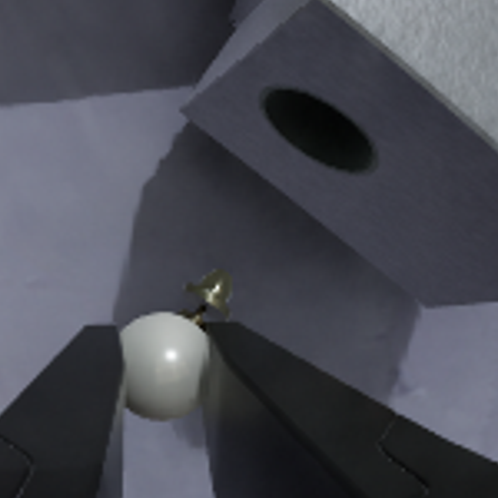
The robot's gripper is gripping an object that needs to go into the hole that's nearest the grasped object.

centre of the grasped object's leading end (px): (226, 272)
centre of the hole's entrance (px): (317, 131)
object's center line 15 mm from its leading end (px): (157, 374)
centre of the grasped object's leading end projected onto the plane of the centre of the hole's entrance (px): (322, 124)
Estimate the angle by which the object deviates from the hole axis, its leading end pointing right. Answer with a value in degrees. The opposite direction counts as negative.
0
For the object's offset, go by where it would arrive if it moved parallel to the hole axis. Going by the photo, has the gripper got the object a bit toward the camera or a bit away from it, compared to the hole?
A bit toward the camera, 2.7 mm.
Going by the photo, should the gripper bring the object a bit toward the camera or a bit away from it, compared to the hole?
A bit away from the camera, 2.7 mm.
